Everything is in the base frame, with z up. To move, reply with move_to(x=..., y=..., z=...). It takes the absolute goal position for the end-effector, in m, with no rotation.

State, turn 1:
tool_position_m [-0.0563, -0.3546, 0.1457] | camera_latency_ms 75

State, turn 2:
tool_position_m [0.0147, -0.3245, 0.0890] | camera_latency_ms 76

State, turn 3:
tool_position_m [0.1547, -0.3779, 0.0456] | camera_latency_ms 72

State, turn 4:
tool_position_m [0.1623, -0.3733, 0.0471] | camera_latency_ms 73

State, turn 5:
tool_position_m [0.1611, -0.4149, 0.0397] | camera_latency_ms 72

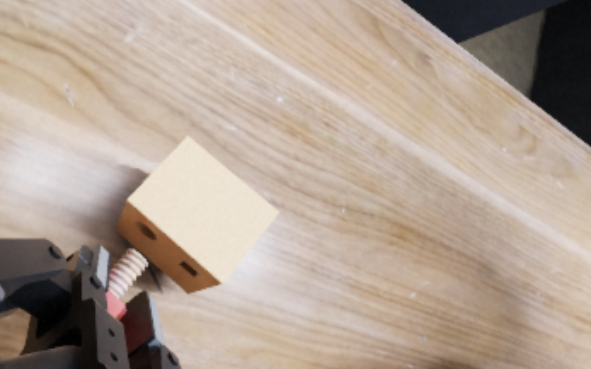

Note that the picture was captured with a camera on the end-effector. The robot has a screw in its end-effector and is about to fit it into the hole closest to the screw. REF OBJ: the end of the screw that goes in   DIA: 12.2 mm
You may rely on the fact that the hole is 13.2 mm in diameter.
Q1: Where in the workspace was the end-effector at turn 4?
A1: [0.1623, -0.3733, 0.0471]
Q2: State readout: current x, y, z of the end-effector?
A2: [0.1611, -0.4149, 0.0397]
